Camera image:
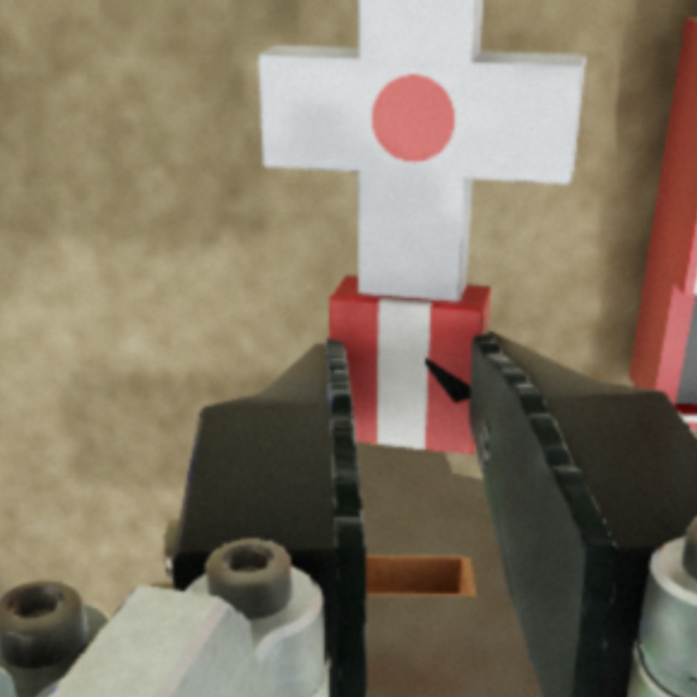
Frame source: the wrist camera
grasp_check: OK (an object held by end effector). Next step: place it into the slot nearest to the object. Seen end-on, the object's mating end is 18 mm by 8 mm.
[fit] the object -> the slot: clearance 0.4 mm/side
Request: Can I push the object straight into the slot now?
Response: Not yet. Roll the object 13 degrees anticlockwise, as seen from its back end. Move the object 8 mm further from the camera. Then push it straight in.
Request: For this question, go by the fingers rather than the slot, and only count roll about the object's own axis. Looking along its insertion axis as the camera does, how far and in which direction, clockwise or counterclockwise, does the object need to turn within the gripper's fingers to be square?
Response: It needs to turn 14° counterclockwise in the fingers.
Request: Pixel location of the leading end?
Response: (406, 432)
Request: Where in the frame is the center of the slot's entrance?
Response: (400, 575)
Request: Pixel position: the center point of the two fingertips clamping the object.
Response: (402, 358)
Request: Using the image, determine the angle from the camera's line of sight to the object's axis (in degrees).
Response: 61 degrees
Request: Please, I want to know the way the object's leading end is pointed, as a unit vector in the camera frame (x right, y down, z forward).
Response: [0.01, 0.85, 0.52]
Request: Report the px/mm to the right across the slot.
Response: 6.8
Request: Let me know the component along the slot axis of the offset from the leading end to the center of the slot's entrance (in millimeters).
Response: 28 mm
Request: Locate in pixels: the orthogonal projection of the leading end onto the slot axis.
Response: (407, 406)
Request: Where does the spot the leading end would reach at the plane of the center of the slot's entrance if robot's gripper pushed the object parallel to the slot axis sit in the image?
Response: (399, 606)
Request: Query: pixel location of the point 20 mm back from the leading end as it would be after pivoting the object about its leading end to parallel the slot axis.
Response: (413, 281)
